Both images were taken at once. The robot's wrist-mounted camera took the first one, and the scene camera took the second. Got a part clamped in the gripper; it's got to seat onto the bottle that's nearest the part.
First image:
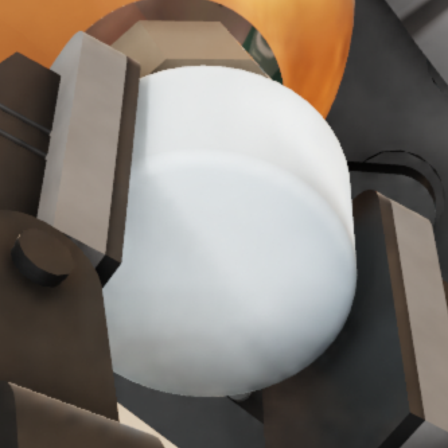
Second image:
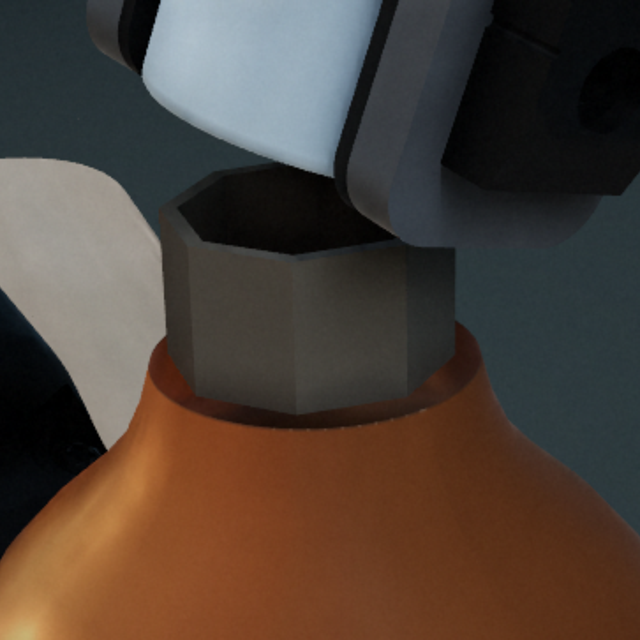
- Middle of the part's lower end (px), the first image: (205, 183)
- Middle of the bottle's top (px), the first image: (199, 159)
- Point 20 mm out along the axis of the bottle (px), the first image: (249, 236)
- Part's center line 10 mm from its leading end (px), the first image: (203, 240)
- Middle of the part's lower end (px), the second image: (314, 129)
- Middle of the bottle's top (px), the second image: (305, 205)
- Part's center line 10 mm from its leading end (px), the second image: (351, 9)
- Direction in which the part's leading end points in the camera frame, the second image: [-0.25, 0.88, 0.41]
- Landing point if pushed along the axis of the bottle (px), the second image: (316, 206)
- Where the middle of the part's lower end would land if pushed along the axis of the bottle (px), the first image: (190, 159)

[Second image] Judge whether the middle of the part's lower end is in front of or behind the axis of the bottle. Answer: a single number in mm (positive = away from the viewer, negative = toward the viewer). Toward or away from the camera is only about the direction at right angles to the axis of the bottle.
0

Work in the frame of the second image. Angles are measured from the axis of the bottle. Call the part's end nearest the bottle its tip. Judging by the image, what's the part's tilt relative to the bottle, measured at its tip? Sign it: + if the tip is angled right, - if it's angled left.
-18.4°

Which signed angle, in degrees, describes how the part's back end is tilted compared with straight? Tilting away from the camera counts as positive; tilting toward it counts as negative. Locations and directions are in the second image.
+4.9°

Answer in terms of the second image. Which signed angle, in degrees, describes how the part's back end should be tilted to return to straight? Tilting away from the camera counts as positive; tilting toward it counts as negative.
-4.9°
